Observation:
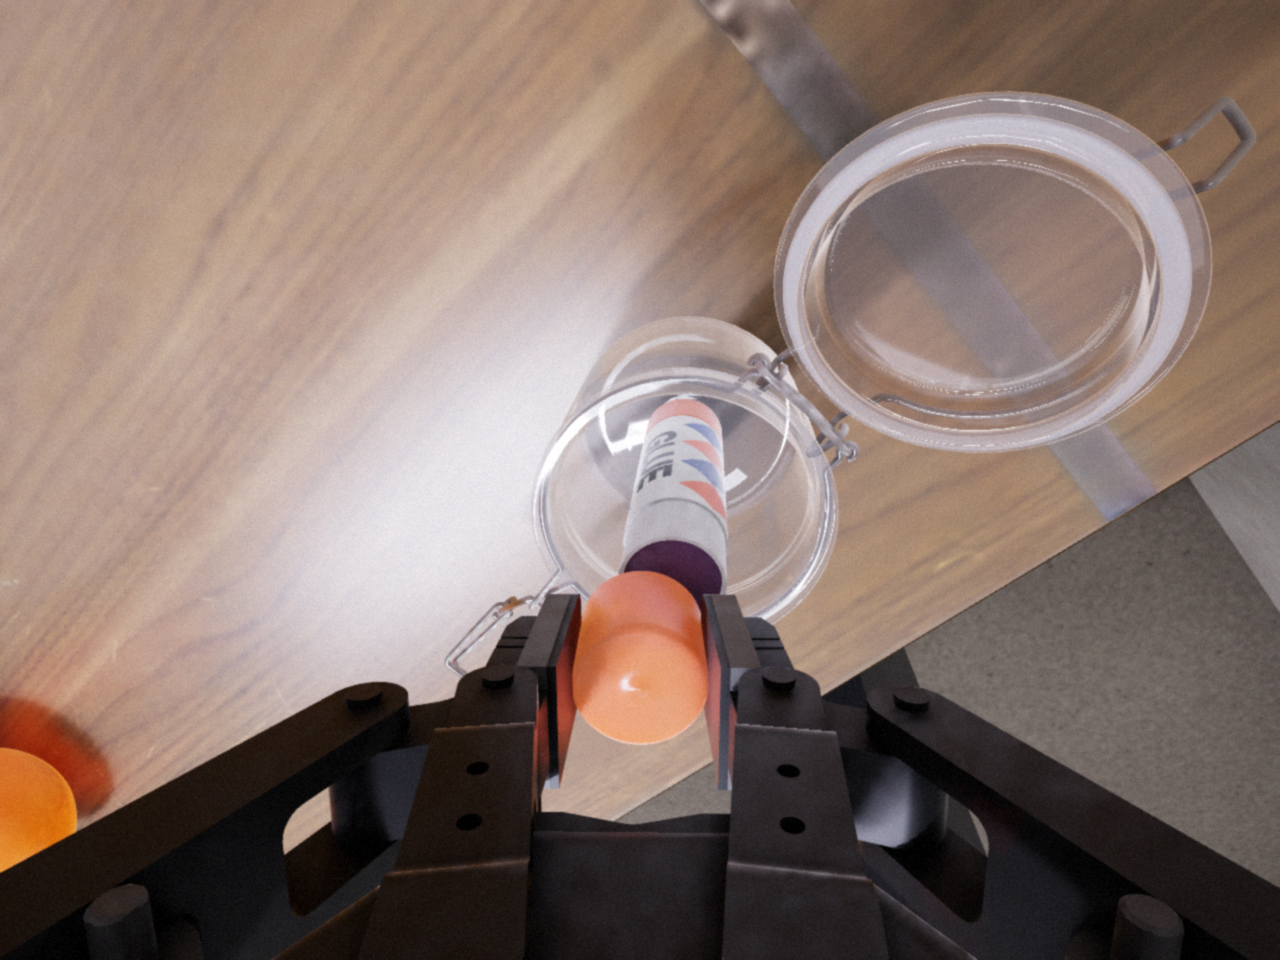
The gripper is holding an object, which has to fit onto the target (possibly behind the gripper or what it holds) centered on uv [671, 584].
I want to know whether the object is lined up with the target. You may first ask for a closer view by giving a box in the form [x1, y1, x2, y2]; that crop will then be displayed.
[470, 480, 750, 760]
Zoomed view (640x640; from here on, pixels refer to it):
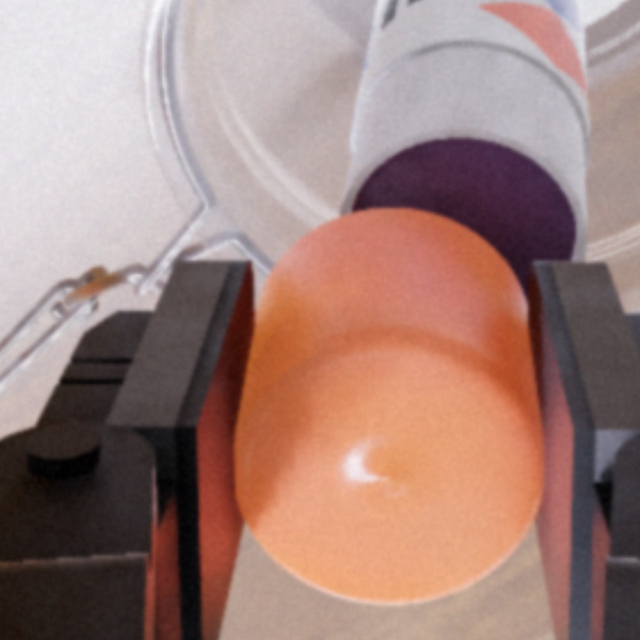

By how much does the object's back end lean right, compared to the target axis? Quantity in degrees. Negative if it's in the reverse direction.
3

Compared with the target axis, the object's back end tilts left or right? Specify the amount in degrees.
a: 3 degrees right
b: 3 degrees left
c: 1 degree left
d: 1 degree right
a

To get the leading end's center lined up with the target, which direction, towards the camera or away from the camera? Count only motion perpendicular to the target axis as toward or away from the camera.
Towards

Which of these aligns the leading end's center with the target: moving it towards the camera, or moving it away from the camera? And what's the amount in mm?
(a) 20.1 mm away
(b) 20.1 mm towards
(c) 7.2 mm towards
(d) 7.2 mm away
c

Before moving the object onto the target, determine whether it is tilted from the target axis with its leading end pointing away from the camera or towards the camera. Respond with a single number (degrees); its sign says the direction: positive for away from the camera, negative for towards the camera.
8

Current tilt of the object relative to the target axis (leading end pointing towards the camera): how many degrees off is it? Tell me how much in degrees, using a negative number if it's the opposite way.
-8

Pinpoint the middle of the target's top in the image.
x=461, y=239

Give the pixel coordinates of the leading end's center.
x=392, y=333

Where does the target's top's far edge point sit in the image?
x=449, y=341

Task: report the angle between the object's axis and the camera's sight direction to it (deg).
29

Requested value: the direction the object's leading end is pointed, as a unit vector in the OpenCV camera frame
[0.01, -0.30, 0.96]

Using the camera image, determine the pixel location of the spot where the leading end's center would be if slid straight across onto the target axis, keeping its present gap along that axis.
x=458, y=279

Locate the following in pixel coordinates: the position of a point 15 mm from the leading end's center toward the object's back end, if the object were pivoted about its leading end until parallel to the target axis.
x=378, y=432

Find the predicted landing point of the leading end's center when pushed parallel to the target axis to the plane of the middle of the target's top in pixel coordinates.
x=397, y=292

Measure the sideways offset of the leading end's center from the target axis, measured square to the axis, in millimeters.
9.3
